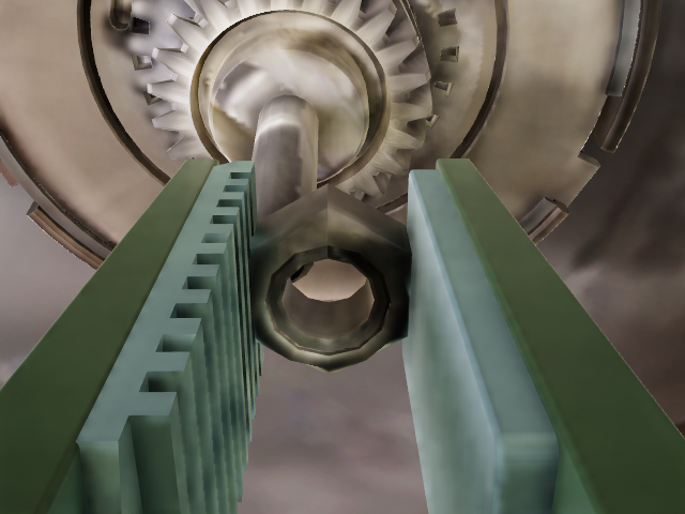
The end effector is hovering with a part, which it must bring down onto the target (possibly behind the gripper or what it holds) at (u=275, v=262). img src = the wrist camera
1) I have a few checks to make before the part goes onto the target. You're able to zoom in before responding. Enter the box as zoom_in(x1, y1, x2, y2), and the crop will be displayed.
zoom_in(180, 100, 490, 410)
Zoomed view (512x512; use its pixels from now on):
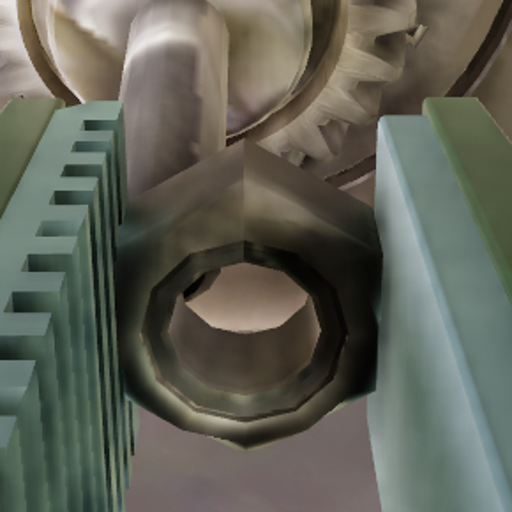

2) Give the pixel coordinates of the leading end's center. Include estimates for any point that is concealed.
(245, 273)

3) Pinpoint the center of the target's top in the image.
(157, 267)

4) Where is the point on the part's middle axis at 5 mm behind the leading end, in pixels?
(244, 308)

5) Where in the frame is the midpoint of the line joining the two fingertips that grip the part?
(245, 273)

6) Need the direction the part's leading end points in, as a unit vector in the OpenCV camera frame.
[-0.01, -0.44, 0.90]

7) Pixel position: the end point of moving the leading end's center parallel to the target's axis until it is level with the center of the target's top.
(245, 246)

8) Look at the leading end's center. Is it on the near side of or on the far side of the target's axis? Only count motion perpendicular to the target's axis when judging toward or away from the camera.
Near side

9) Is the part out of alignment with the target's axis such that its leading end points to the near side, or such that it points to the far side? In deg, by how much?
Far side, 12 degrees

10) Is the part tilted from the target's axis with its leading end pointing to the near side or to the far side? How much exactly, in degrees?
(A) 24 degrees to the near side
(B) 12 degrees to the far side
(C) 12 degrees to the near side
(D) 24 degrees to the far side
B
